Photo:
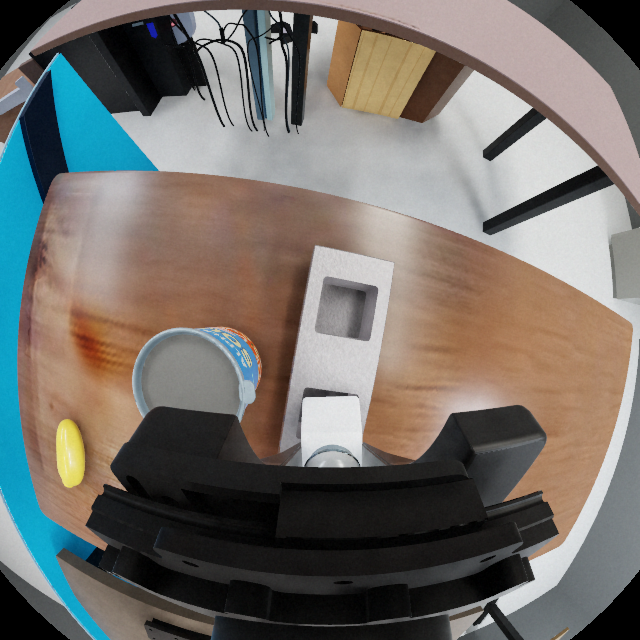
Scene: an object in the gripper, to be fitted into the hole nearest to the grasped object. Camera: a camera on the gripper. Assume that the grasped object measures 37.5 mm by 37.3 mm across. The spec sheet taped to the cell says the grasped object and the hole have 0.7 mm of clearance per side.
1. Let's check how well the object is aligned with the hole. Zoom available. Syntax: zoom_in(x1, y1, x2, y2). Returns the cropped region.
zoom_in(280, 360, 400, 480)
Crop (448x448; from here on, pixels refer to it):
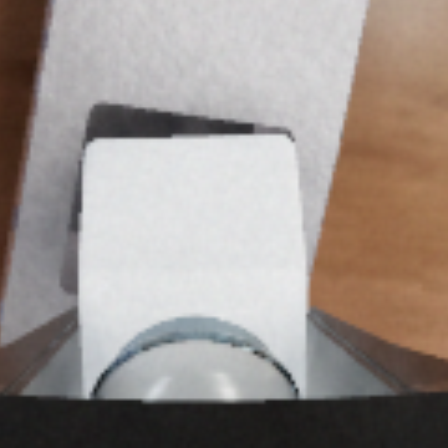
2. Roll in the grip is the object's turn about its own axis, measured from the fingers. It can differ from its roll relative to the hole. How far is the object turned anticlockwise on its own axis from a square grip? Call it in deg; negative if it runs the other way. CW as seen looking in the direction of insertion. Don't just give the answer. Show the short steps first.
Across its leading end, its midline runs from (90, 231) to (292, 226)
Square in the fingers, that would run from (90, 227) to (292, 229)
So it's rolled about 2° anticlockwise
=> 2
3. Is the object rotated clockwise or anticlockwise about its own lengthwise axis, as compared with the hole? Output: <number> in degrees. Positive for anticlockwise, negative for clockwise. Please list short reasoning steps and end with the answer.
Across its leading end, its midline runs from (90, 231) to (292, 226)
Matched to the hole, that would run from (91, 212) to (290, 244)
So it's rolled about 12° anticlockwise
=> 12
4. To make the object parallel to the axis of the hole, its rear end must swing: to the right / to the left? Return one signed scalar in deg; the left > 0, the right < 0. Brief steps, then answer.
Leading end at (191, 229)
50 mm back along its center line: (194, 363)
If it were straight, that would be at (238, 351)
The difference has a component of 45.3 px to the left
At about 7.2 px/mm, that's 45.3 / 7.2 = 6.3 mm
Its rear end leans asin(6.3 / 50) = 7° that way, so its leading end points to the right
=> -7
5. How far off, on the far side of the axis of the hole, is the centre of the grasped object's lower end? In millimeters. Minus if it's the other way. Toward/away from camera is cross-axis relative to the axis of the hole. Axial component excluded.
2.7
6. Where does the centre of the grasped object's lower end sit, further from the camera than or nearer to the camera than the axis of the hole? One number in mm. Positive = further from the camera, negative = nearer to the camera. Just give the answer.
2.7
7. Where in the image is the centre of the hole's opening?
(176, 213)
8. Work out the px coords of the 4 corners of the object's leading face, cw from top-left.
(85, 137), (293, 131), (291, 313), (94, 318)
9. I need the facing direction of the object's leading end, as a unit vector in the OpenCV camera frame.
[0.03, -0.03, 1.00]
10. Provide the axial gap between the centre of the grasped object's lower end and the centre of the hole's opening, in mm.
3.5 mm
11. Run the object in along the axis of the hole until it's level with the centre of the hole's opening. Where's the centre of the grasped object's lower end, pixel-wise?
(188, 223)
